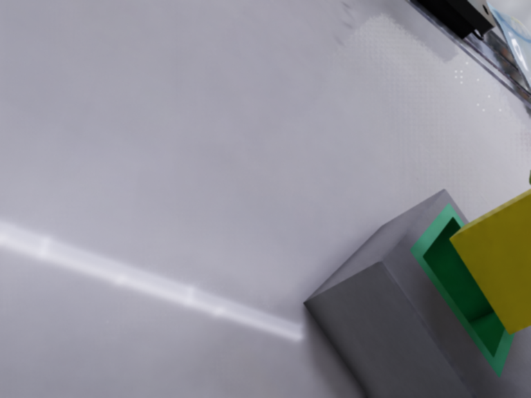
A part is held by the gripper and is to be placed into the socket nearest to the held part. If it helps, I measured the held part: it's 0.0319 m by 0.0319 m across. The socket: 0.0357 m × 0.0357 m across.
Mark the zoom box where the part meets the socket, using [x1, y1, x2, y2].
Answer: [301, 150, 531, 380]
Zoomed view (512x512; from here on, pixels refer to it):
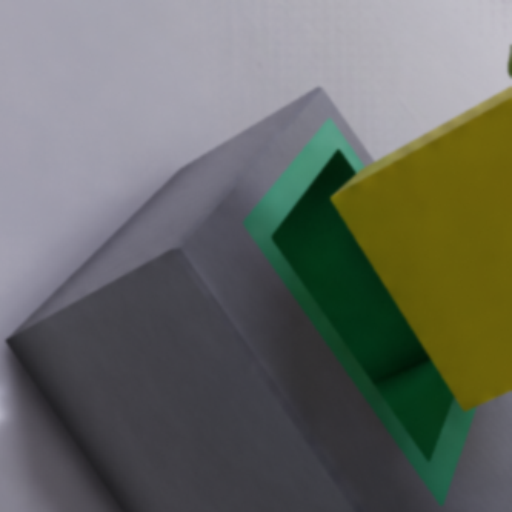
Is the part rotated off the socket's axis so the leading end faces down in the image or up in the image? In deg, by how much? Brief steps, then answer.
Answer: Leading end at (407, 280)
10 mm back along its center line: (473, 246)
If it were straight, that would be at (471, 250)
The difference has a component of 2.6 px up in the image
At about 7.57 px/mm, that's 2.6 / 7.57 = 0.3 mm
Its rear end leans asin(0.3 / 10) = 2° that way, so its leading end points down in the image
Final answer: down, 2°
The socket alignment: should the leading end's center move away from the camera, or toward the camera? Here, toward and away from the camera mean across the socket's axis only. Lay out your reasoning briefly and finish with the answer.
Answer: Leading end at (407, 280), socket at (380, 292)
Gap along the axis ≈ 3.7 mm
Pushed straight in, it lands at (385, 290)
Its miss has a component of 5.6 px away from the camera
Scale that way ≈ 2.91 px/mm
Offset = 5.6 / 2.91 = 1.9 mm
Final answer: toward
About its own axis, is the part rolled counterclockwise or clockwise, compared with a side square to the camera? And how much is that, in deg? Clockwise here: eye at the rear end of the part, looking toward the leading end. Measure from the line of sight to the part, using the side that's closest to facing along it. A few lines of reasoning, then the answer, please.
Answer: Across its leading end, its midline runs from (346, 182) to (471, 380)
Square to the camera, that would run from (348, 181) to (469, 383)
So it's rolled about 7° counterclockwise
Final answer: counterclockwise, 7°
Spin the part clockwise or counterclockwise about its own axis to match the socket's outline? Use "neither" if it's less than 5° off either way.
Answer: counterclockwise
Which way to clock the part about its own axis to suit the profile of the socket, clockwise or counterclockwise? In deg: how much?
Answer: counterclockwise, 8°
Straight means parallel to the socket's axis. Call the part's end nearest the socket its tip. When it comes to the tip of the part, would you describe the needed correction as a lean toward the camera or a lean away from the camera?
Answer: Away
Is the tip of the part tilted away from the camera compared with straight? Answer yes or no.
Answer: no
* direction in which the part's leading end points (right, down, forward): [-0.75, 0.51, 0.41]
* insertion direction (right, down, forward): [-0.65, 0.48, 0.59]
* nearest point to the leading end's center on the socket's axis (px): (402, 282)
